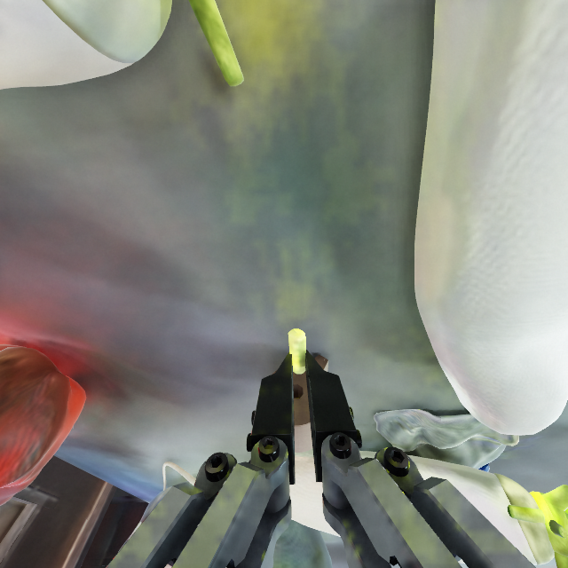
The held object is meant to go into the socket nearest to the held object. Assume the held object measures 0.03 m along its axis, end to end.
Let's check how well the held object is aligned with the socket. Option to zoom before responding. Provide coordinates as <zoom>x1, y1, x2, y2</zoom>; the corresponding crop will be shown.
<zoom>250, 310, 350, 410</zoom>
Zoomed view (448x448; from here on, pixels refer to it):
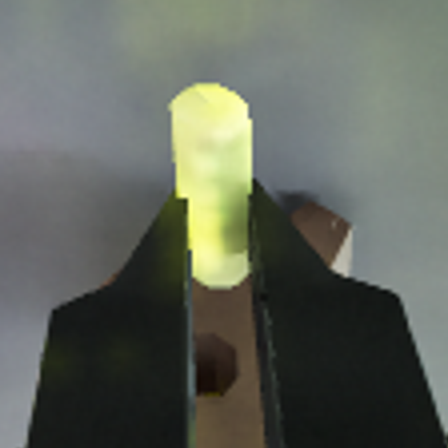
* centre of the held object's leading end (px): (219, 266)
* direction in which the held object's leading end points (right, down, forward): [0.07, 0.82, 0.57]
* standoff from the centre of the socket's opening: 27 mm
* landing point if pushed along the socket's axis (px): (224, 380)
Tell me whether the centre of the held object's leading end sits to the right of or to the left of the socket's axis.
right
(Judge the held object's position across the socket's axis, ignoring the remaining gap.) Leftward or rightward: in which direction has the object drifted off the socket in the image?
Rightward
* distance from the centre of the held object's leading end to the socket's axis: 4 mm
